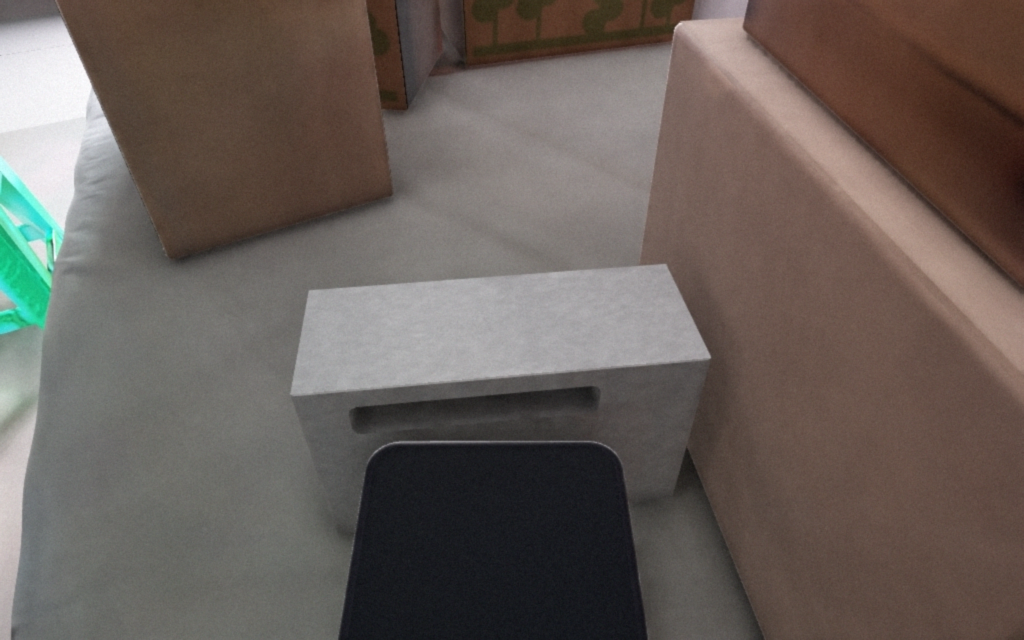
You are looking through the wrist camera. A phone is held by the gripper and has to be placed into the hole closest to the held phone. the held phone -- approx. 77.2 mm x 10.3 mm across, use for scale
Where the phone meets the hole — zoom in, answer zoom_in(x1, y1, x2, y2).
zoom_in(270, 200, 710, 640)
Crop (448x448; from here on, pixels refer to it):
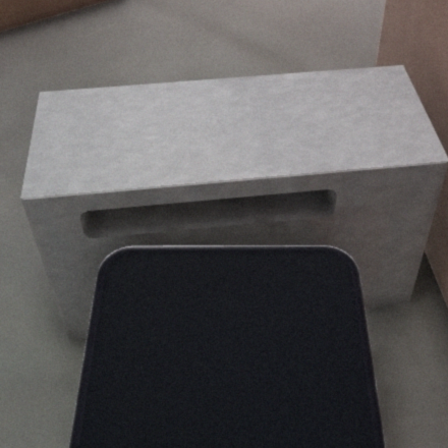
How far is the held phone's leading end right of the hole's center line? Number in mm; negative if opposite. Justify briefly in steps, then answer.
Leading end at (229, 251), hole at (210, 213)
Gap along the axis ≈ 12.3 mm
Pushed straight in, it lands at (225, 220)
Its miss has a component of 13.8 px right
Scale that way ≈ 3.16 px/mm
Offset = 13.8 / 3.16 = 4.4 mm
Answer: 4.4
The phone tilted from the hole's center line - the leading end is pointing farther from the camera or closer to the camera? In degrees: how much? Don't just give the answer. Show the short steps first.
If it were straight, the phone would be seen about 53° from end-on
It's seen about 57° from end-on
Its tail end leans 57 - 53 = 4° farther from the camera, so its leading end points closer to the camera
Answer: Closer, 4°
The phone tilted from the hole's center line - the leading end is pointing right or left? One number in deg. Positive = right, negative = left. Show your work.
Leading end at (229, 251)
50 mm back along its center line: (228, 420)
If it were straight, that would be at (248, 412)
The difference has a component of 21.3 px left
At about 3.98 px/mm, that's 21.3 / 3.98 = 5.4 mm
Its tail end leans asin(5.4 / 50) = 6° that way, so its leading end points right
Answer: 6
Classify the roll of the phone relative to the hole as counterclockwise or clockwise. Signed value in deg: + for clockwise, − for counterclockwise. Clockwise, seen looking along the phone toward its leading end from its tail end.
1
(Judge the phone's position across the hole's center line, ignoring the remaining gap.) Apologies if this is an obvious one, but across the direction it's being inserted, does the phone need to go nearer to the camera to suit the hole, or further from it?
nearer
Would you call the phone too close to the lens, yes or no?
No
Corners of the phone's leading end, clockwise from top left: (116, 243), (341, 242), (337, 260), (120, 260)
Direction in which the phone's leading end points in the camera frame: [-0.01, -0.72, 0.69]
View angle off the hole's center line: 49°
